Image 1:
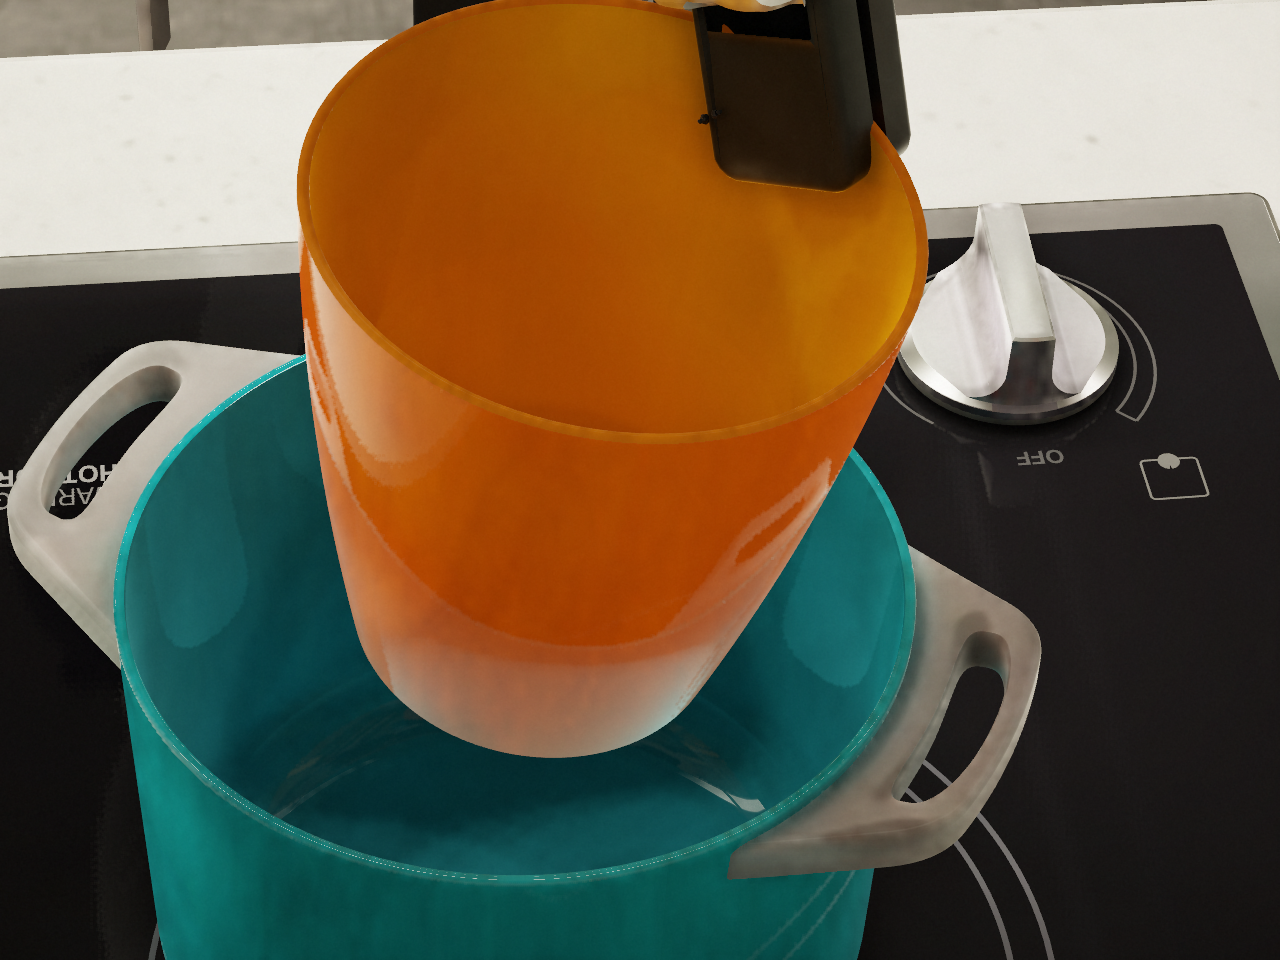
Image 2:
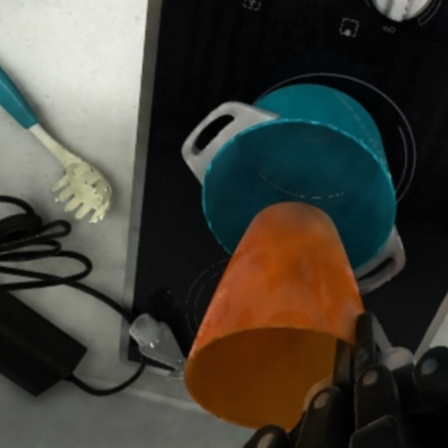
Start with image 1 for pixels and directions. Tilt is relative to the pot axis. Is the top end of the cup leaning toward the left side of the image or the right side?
Right side
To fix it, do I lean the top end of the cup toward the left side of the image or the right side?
Left side
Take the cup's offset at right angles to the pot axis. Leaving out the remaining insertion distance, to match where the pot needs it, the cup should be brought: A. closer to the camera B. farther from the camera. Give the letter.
B
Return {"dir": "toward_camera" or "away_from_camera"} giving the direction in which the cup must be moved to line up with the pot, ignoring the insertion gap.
{"dir": "away_from_camera"}
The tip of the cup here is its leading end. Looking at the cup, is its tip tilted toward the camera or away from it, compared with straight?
away
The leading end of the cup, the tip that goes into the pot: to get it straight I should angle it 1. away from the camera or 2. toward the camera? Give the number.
2
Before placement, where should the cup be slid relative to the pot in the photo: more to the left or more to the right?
It should be slid more to the left.
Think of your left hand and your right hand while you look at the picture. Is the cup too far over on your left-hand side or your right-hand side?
It's too far over on the right-hand side.
